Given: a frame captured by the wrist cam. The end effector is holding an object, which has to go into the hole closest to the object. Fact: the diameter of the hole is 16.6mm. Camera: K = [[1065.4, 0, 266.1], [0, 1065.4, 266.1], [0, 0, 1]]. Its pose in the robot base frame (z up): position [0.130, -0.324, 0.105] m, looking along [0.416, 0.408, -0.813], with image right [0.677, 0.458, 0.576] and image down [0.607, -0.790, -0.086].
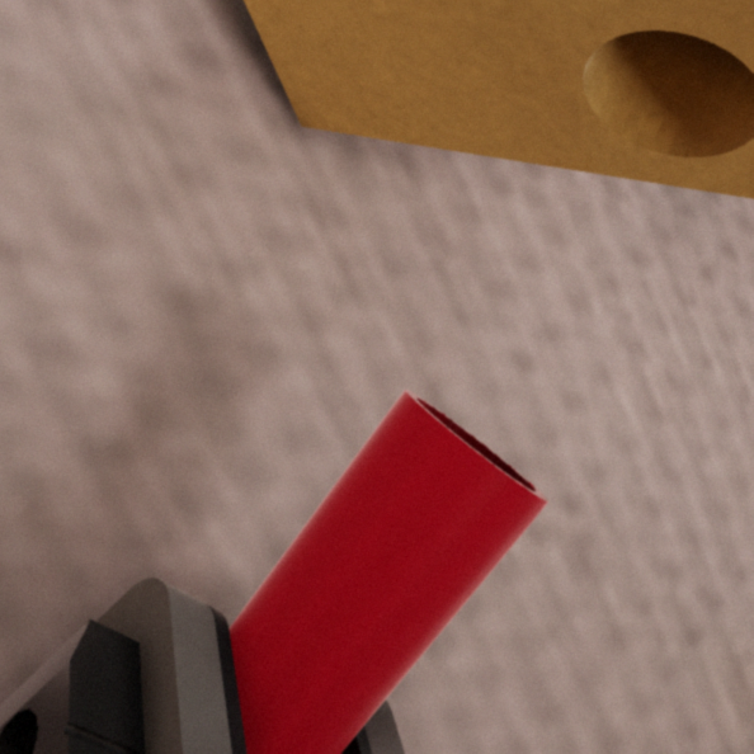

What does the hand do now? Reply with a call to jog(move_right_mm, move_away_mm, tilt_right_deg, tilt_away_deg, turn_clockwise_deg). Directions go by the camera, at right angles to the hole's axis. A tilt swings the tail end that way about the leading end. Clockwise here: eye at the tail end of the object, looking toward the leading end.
jog(3.7, -6.4, 14, -24, 0)
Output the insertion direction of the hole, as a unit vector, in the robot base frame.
[0.00, 1.00, 0.00]
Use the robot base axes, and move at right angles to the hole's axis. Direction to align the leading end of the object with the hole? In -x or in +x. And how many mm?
-x, 1.8 mm
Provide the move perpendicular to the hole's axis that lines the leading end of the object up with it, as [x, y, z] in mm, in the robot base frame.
[-1.8, 0.0, 7.2]
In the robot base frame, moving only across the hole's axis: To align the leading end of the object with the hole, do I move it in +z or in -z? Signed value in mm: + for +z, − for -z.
7.2
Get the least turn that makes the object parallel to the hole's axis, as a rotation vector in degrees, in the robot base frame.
[-27, 0, -6]
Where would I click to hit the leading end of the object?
(475, 443)
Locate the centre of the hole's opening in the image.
(670, 97)
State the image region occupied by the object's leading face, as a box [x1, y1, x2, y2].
[405, 389, 548, 501]
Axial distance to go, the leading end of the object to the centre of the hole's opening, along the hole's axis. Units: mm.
37.0 mm
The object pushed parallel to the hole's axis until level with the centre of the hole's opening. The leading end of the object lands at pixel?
(616, 124)
